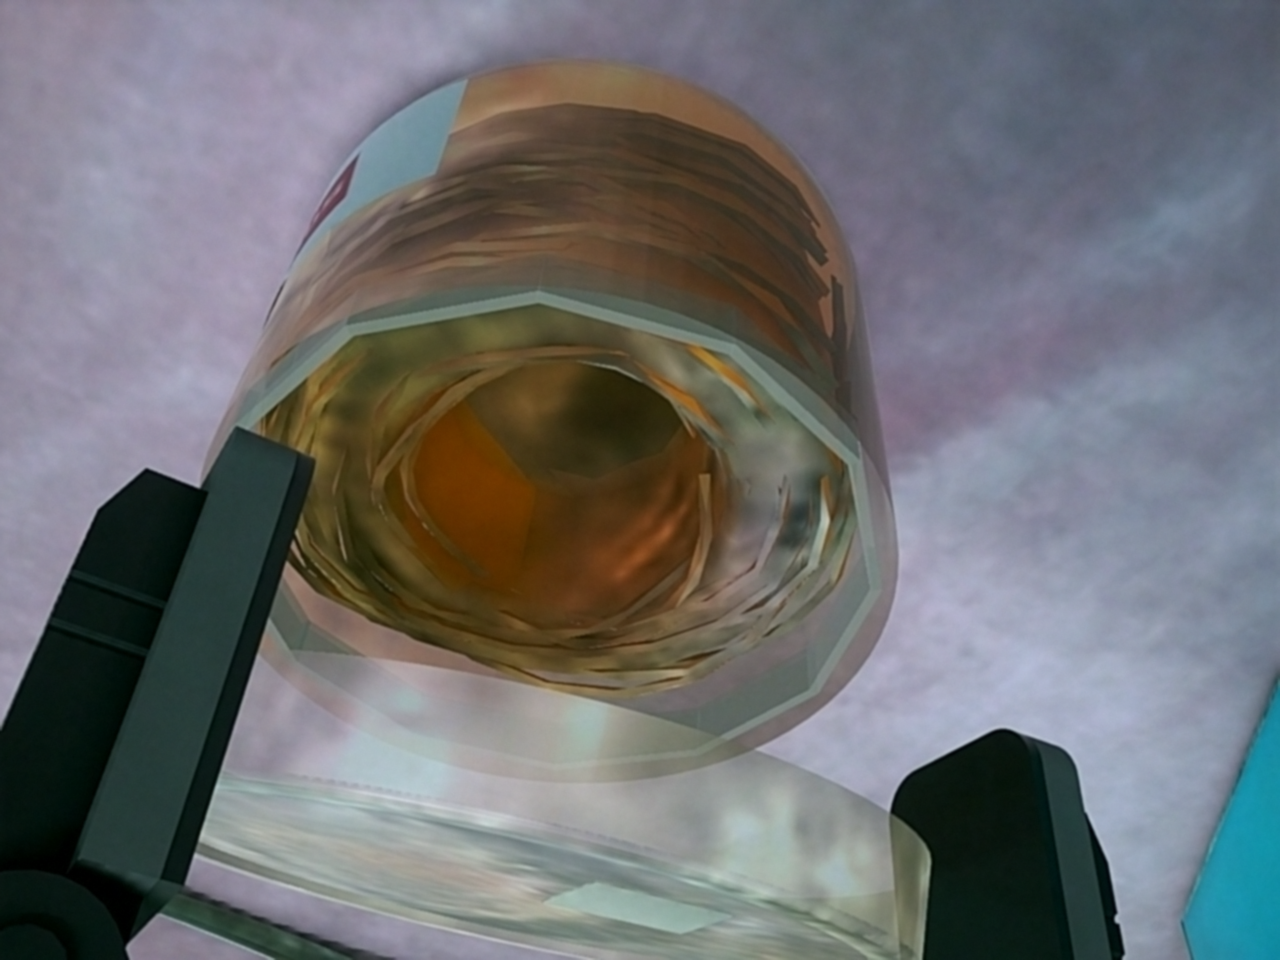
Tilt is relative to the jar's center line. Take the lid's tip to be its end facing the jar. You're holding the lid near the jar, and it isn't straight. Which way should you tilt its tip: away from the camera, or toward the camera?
away
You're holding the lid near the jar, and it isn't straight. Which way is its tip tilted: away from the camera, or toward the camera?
toward
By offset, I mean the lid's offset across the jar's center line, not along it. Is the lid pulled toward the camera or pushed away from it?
pushed
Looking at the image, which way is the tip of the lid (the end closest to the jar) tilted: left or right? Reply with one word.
right
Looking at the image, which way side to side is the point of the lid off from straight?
Right
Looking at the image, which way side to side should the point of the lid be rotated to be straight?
Left
